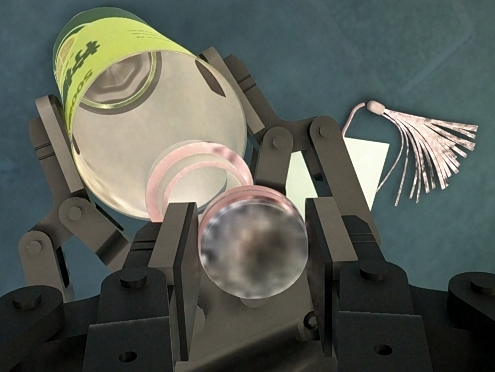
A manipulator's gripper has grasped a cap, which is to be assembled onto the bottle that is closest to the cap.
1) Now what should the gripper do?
Swing the cap's rear end 16 deg to the right and 3 deg toward the bottom of the picture, pivoting on its leading end. Move the cap 9.1 mm to the left and 5.2 mm toward the top of the picture. Then slide it straight on.
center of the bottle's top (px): (207, 204)
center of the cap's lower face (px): (251, 236)
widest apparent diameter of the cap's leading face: 109 px
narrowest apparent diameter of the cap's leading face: 101 px
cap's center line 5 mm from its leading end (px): (251, 244)
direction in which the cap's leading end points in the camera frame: [0.03, -0.28, 0.96]
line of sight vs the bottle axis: 25 deg
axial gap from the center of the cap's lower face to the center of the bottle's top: 12.1 mm
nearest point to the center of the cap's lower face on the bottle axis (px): (217, 222)
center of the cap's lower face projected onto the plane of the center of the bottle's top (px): (239, 218)
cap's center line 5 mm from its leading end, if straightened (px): (257, 245)
